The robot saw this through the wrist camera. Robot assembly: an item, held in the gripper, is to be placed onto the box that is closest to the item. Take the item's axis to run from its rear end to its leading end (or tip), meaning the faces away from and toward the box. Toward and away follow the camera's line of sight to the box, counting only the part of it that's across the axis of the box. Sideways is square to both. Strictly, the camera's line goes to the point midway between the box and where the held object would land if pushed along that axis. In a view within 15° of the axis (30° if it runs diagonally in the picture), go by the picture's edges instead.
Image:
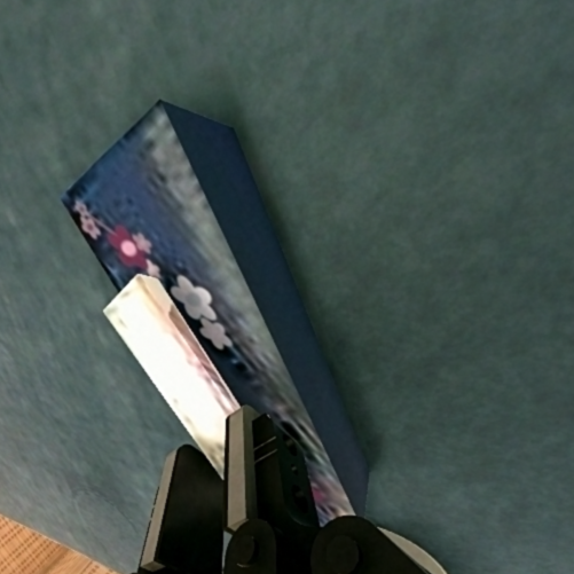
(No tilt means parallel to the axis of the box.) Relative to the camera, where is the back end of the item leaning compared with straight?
Toward the camera

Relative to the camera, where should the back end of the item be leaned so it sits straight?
Away from the camera

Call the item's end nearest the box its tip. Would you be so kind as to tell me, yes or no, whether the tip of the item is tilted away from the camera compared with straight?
Yes

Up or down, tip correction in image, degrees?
Up 7°

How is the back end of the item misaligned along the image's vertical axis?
Tilted up
